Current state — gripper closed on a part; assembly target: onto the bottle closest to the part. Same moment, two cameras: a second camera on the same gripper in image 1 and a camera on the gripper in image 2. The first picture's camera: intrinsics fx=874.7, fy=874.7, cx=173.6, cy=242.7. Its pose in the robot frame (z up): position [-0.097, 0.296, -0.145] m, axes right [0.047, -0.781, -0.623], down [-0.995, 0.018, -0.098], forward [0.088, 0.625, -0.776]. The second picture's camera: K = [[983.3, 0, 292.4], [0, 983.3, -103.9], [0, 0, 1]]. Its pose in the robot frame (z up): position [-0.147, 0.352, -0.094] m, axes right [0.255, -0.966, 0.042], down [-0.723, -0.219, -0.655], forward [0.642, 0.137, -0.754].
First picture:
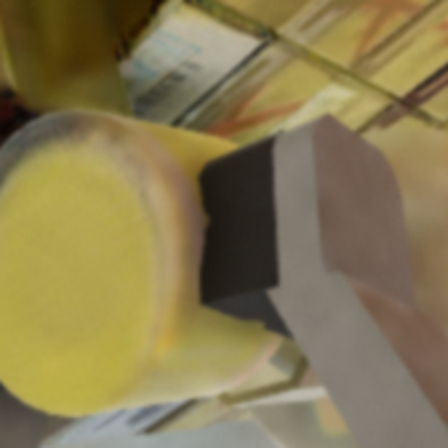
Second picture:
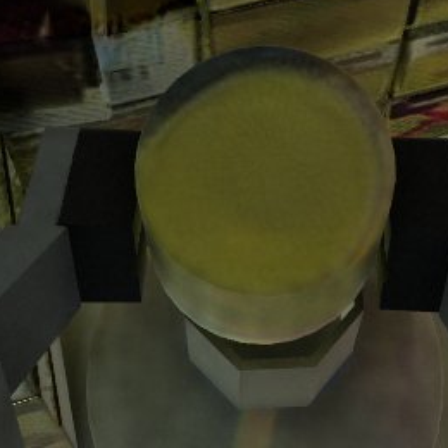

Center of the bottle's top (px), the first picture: (240, 301)
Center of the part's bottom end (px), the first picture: (192, 265)
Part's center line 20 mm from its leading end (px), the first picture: (85, 262)
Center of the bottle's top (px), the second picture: (273, 275)
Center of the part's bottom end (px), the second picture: (263, 224)
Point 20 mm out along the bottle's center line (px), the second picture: (277, 221)
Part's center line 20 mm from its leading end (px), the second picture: (265, 171)
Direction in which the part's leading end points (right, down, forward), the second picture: [-0.03, 0.61, 0.79]
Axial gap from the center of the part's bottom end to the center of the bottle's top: 7.2 mm
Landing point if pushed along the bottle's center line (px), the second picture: (262, 243)
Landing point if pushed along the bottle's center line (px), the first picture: (224, 269)
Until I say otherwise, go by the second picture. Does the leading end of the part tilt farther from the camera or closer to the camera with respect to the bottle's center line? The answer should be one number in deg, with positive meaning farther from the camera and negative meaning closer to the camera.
3
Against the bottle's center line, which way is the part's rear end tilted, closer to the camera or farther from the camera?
Closer
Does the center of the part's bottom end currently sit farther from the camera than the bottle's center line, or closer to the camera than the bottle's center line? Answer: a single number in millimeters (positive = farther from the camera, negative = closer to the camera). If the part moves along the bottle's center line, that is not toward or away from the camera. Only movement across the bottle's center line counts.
4.8
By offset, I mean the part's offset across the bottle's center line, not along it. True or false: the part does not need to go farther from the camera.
True
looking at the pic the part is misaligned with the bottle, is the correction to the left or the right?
to the right
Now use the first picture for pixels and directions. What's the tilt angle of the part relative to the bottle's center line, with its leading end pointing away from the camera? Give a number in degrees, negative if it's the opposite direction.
1
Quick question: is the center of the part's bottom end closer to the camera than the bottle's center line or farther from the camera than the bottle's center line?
Farther
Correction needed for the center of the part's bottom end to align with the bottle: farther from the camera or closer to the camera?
Closer
